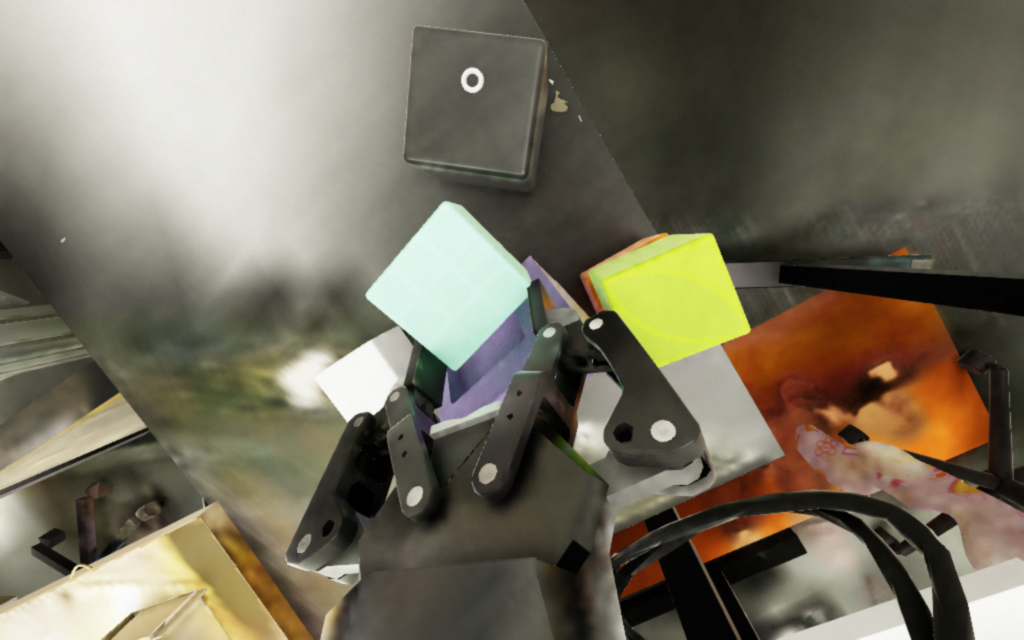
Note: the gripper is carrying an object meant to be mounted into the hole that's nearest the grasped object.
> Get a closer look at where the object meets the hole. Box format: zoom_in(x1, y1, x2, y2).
zoom_in(310, 150, 660, 500)
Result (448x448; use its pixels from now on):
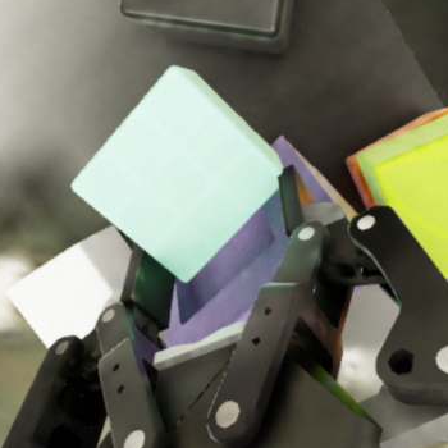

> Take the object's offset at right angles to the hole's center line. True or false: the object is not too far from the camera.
True

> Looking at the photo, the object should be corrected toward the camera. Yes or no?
No

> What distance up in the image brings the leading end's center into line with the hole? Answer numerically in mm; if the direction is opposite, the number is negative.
-18.7

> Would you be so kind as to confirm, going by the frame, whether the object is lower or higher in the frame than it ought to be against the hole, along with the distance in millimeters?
Higher, 18.7 mm

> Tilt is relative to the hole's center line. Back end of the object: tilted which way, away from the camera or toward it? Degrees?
Away from the camera, 18.5°

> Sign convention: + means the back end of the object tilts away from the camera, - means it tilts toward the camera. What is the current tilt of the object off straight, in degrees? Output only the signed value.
+18.5

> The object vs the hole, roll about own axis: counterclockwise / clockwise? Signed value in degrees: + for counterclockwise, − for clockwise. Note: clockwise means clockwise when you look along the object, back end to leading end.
2.3

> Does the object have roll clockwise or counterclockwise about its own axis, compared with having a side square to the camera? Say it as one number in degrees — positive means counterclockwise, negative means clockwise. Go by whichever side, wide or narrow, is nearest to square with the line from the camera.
-12.1

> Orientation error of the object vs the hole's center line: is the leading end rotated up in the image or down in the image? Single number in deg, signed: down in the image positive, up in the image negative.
3.4

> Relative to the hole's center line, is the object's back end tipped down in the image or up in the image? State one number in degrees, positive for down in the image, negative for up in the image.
-3.4

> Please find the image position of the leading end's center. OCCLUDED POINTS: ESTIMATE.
(237, 214)

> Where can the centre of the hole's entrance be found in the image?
(217, 249)

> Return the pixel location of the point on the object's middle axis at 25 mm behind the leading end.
(195, 177)

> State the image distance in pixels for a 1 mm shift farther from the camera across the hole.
1.0

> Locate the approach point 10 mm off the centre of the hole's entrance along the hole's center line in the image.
(203, 239)

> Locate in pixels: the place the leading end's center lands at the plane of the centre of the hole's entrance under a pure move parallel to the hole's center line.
(260, 233)

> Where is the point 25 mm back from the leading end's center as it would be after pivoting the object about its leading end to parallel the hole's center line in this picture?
(196, 181)

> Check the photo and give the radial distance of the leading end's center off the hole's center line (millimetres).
29.1
